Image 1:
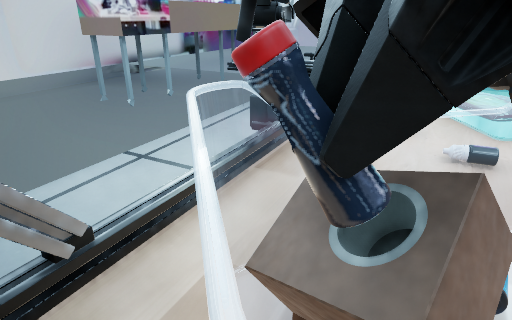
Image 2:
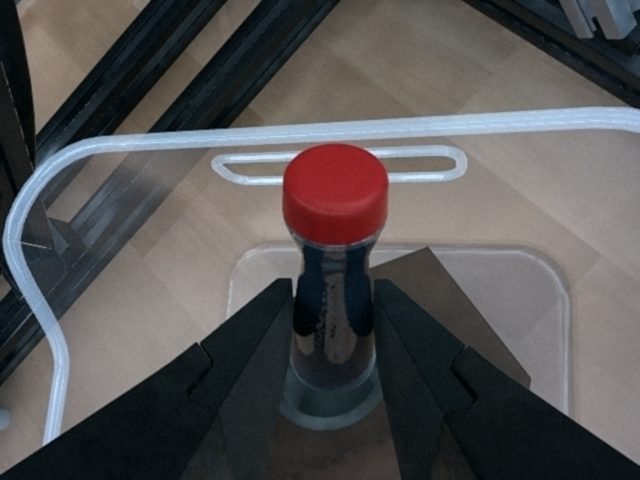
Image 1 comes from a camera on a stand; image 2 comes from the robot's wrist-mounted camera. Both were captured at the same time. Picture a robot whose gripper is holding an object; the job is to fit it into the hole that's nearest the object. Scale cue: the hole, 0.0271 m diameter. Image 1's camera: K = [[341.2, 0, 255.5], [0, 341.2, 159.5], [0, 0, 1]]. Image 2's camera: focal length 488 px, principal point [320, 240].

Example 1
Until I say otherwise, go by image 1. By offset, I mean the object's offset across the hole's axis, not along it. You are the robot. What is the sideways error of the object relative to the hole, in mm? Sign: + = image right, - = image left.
-1.0 mm
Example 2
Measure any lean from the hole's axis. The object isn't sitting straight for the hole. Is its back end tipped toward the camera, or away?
Away
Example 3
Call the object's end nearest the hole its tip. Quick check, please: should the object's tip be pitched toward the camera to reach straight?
No
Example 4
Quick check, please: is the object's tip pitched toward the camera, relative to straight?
Yes
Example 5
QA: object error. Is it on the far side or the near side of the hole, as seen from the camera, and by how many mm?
Far side, 2.2 mm
